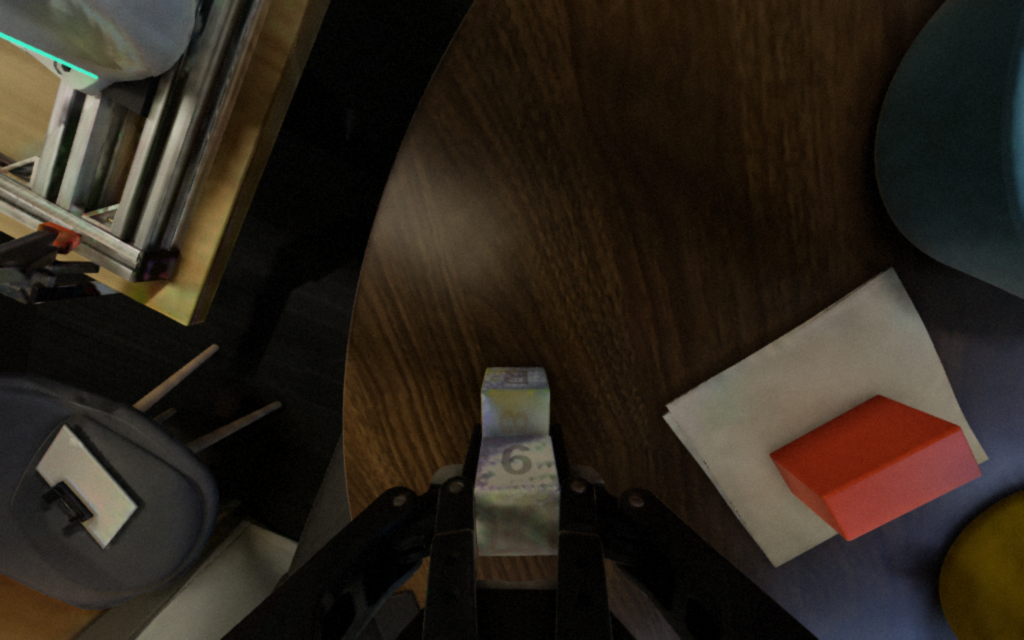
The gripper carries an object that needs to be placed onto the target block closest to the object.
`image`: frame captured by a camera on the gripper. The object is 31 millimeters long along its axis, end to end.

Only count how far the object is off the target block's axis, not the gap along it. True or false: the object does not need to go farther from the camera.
True
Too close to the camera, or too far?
Too far.
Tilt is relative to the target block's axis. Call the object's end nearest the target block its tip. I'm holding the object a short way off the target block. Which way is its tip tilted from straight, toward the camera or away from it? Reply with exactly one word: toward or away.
toward
